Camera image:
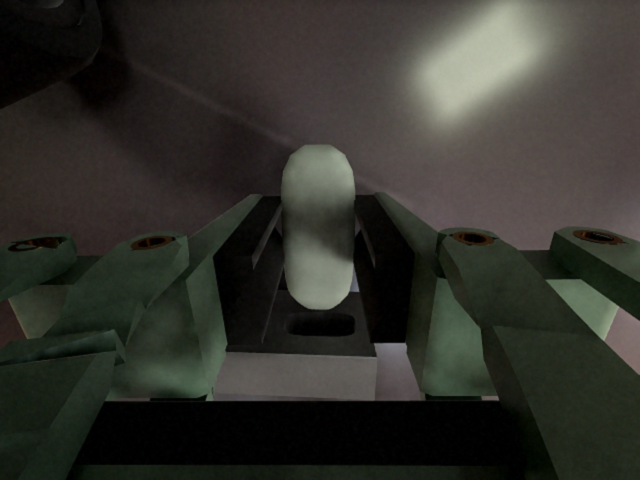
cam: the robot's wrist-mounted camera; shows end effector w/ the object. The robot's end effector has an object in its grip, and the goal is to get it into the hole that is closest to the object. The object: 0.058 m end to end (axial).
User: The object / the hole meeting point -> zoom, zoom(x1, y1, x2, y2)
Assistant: zoom(180, 50, 490, 360)
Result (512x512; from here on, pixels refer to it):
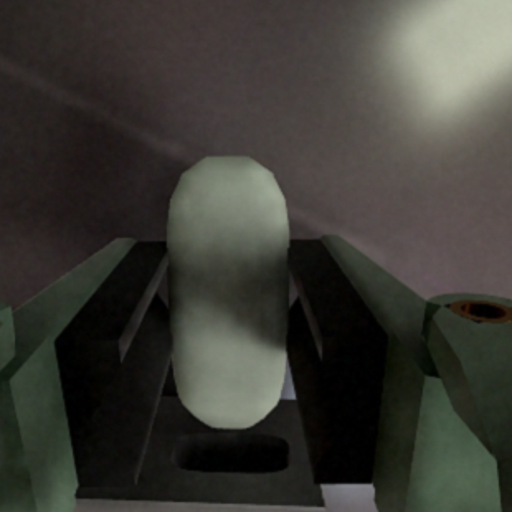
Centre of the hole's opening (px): [231, 451]
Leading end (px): [230, 425]
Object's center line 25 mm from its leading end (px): [229, 319]
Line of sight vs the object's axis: 61°
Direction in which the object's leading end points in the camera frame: [0.01, 0.96, 0.28]
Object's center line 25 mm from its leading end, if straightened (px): [228, 324]
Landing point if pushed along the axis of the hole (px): [230, 437]

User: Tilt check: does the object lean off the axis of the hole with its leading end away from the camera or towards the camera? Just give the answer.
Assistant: Towards

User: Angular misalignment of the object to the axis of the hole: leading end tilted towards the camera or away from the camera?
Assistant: Towards

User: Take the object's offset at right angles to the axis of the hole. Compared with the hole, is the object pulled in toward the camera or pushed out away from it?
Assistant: Pushed out

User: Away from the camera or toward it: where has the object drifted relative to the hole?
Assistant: Away from it

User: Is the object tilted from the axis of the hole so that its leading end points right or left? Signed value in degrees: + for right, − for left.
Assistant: 0
